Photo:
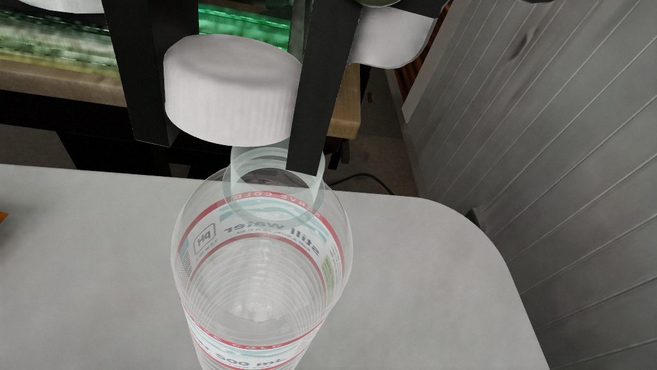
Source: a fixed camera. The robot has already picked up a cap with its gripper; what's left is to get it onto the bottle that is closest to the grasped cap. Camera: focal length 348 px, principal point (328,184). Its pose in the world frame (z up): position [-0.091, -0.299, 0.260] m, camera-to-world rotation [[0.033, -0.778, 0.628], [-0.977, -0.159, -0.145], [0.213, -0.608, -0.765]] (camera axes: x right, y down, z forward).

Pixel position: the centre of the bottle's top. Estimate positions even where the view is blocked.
(275,183)

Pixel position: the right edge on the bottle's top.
(325,187)

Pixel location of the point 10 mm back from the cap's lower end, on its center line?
(239,63)

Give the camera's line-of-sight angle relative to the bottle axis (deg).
38

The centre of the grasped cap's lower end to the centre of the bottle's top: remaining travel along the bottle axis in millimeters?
25.7 mm

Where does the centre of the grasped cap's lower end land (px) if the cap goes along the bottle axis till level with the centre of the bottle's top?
(235,183)

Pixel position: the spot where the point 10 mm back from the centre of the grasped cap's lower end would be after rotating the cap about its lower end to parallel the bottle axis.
(236,69)

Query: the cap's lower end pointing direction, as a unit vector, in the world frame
[-0.21, 0.01, -0.98]

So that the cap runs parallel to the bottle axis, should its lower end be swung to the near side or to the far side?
Far side

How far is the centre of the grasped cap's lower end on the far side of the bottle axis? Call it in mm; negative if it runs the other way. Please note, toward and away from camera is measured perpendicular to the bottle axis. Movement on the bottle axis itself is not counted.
-1.1

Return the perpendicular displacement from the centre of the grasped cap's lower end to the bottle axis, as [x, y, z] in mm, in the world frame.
[2.1, -10.6, 0.0]

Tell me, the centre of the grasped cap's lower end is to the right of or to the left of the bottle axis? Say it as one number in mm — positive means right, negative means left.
-10.7

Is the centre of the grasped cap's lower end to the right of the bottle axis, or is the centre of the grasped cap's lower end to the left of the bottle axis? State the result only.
Left

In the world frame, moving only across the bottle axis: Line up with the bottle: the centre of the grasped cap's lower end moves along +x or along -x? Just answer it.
+x

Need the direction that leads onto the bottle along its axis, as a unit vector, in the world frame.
[0.00, 0.00, -1.00]

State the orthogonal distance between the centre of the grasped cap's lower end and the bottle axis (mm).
10.8
